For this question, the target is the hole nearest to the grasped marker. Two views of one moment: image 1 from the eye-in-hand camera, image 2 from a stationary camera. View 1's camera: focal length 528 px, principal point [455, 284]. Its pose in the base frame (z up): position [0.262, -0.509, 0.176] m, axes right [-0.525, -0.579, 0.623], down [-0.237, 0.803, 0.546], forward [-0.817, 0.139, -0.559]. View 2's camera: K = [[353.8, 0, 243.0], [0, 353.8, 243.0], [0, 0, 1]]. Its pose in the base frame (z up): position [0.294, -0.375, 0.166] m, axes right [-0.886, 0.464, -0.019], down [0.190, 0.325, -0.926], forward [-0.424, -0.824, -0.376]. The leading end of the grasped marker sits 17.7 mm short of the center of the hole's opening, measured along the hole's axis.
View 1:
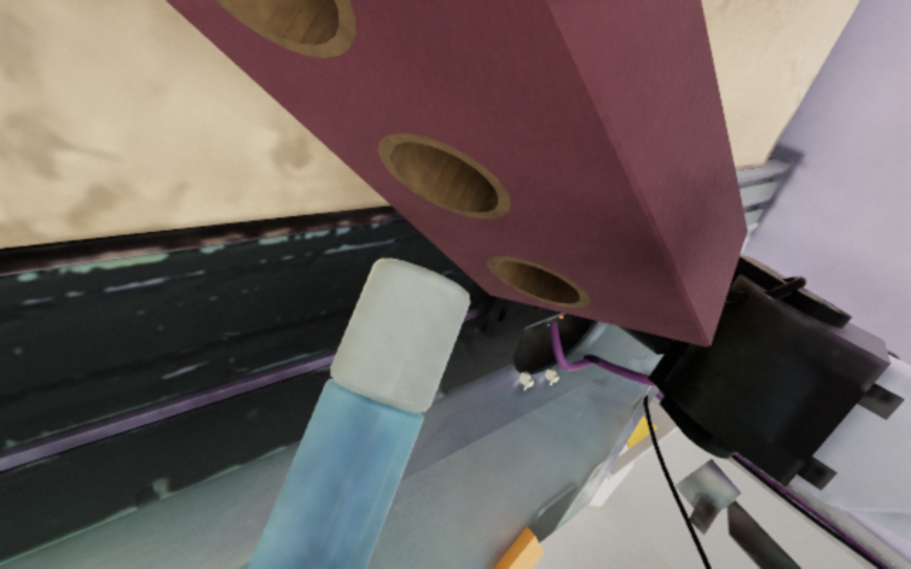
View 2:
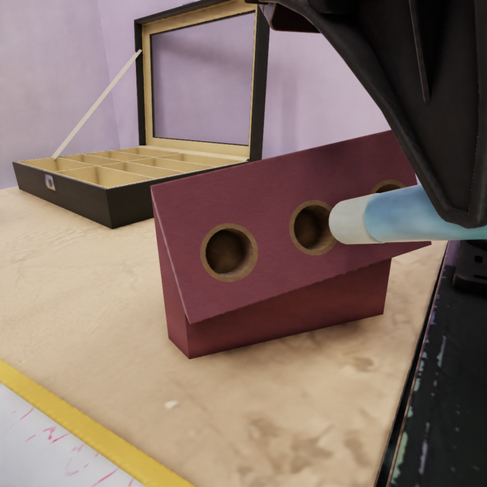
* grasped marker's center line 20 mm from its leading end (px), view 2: [375, 218]

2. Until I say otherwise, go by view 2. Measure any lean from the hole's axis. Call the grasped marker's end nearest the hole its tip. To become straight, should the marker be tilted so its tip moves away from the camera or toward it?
It should be tilted so its tip moves away from the camera.

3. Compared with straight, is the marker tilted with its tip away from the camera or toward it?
It's tilted with its tip toward the camera.
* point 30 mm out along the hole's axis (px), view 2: [345, 224]
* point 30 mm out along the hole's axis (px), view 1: [375, 317]
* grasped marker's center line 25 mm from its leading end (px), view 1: [377, 395]
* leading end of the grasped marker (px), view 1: [425, 275]
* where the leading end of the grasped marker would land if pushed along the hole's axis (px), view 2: [327, 224]
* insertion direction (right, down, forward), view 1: [0.41, -0.88, 0.24]
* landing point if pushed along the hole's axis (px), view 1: [461, 200]
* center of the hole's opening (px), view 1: [443, 180]
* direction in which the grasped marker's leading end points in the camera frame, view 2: [-0.33, 0.02, 0.94]
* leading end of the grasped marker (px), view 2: [345, 222]
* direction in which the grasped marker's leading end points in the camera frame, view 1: [0.36, -0.92, 0.16]
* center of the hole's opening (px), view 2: [315, 227]

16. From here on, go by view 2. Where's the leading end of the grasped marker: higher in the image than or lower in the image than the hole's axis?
higher

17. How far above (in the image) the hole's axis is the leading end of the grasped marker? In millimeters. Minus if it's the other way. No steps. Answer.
1

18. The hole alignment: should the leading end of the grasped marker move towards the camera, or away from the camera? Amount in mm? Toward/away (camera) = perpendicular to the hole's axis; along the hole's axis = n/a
7 mm towards

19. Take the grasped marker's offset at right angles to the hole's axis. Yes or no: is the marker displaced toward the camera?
No

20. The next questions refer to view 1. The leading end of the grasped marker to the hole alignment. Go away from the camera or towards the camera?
towards
